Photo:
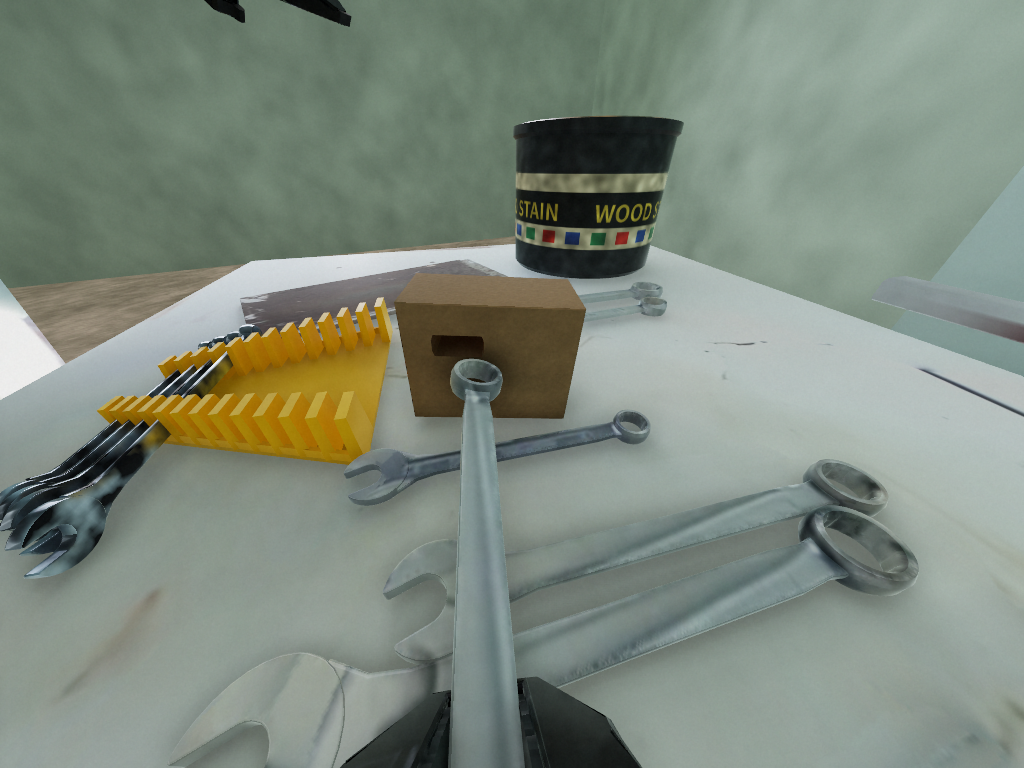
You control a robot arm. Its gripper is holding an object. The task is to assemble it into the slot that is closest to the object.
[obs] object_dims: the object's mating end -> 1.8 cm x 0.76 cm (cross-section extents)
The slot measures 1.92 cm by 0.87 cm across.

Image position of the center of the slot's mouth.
[457, 346]
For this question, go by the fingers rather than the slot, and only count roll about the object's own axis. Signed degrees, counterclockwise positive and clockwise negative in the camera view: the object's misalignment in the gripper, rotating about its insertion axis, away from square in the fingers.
-14°
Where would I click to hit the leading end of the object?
[476, 366]
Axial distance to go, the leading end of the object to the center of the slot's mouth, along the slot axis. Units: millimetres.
3 mm
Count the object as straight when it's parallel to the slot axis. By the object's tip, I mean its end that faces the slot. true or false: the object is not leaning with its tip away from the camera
false
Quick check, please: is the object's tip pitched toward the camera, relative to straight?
No
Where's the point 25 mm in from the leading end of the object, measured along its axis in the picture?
[477, 409]
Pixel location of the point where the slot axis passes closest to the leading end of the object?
[456, 350]
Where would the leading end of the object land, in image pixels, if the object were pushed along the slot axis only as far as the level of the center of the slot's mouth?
[476, 362]
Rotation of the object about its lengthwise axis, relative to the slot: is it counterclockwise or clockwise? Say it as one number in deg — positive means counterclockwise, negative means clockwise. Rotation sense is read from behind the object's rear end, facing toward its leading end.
-11
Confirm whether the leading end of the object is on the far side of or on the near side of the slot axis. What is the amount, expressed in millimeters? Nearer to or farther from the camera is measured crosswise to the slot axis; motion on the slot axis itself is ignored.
far side, 6 mm
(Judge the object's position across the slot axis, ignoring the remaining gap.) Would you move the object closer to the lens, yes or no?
Yes
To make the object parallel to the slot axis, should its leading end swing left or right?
right
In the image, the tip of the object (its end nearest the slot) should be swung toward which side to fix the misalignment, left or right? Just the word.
right
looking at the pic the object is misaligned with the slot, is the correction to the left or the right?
to the left
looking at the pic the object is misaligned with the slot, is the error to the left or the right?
to the right
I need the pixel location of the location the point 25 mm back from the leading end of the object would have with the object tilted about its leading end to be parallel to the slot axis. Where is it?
[471, 410]
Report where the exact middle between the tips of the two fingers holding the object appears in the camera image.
[486, 702]
